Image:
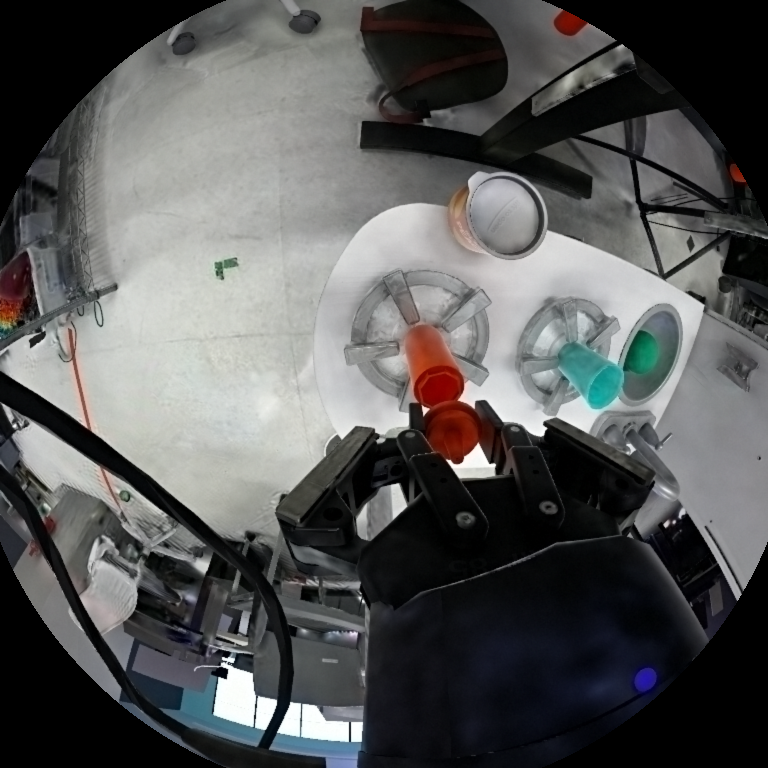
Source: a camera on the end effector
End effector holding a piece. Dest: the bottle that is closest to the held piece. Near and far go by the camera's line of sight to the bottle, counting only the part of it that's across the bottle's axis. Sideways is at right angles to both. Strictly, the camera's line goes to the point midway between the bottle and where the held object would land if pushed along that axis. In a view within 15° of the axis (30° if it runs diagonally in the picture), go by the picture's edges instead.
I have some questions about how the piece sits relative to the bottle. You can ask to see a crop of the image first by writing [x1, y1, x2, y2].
[360, 320, 530, 490]
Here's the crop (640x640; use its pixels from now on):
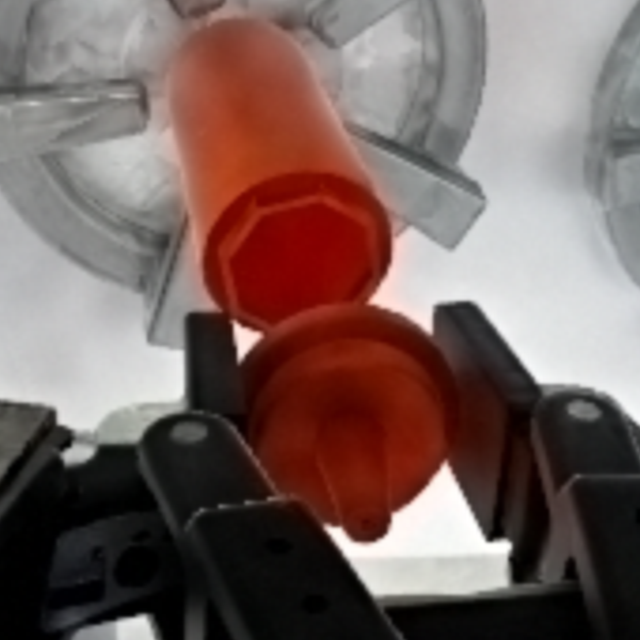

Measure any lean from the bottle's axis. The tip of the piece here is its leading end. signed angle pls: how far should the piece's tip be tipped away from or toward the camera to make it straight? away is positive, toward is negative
-12°

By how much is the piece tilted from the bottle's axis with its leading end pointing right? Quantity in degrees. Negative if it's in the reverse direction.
0

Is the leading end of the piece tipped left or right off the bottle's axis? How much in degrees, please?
0°

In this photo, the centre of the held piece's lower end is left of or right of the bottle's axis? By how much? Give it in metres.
0.002 m left

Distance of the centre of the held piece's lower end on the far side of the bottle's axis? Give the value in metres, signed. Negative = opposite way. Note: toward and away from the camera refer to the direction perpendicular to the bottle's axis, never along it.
0.004
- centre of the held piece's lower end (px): (340, 408)
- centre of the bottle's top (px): (303, 268)
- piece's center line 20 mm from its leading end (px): (362, 476)
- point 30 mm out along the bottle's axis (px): (341, 372)
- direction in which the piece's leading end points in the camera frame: [0.06, -0.32, 0.95]
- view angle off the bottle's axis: 34°
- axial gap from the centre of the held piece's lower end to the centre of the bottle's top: 0.033 m
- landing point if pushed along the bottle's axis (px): (299, 290)
